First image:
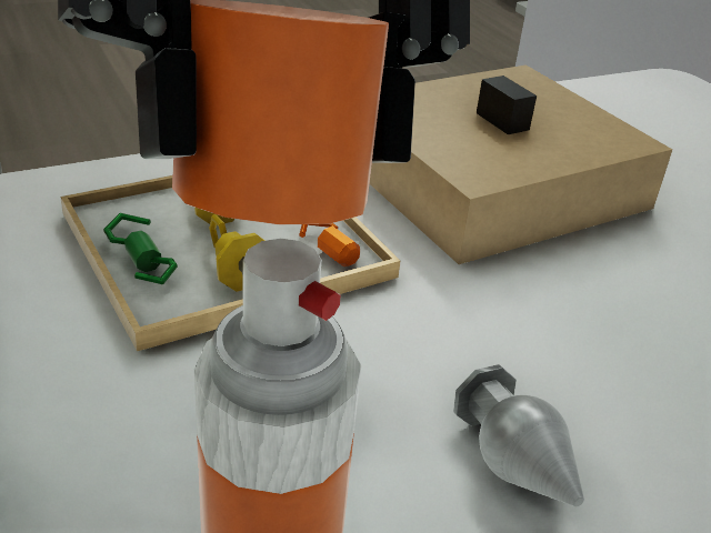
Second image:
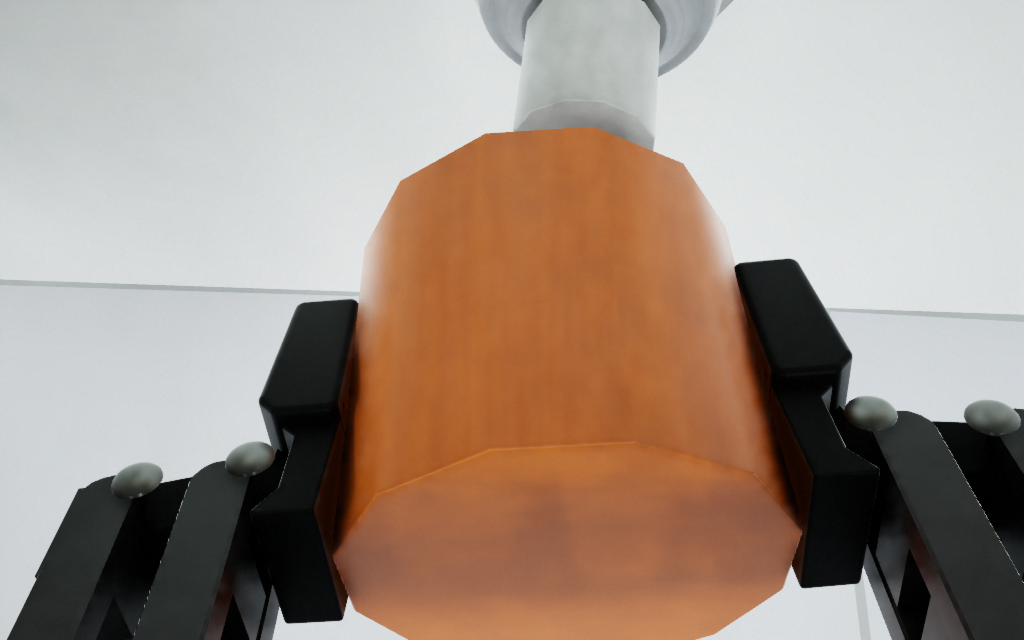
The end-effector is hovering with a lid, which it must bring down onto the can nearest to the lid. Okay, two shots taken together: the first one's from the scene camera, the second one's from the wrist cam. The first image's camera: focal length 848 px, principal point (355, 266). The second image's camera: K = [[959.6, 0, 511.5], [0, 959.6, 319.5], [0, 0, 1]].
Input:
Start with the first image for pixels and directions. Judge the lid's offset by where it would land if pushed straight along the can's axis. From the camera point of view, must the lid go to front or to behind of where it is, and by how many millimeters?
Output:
To behind, 1.7 mm
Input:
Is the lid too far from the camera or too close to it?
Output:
Too close to the camera, by 1.7 mm.
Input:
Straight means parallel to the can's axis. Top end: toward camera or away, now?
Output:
away
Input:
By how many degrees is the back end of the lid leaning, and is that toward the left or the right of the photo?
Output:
3°, toward the right.
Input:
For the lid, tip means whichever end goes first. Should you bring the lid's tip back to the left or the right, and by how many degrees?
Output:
The right, 3°
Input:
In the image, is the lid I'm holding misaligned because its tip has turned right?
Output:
No
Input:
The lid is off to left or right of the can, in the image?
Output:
Left
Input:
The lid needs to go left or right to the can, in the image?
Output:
Right
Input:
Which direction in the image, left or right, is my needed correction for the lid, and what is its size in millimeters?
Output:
Right, 2.9 mm
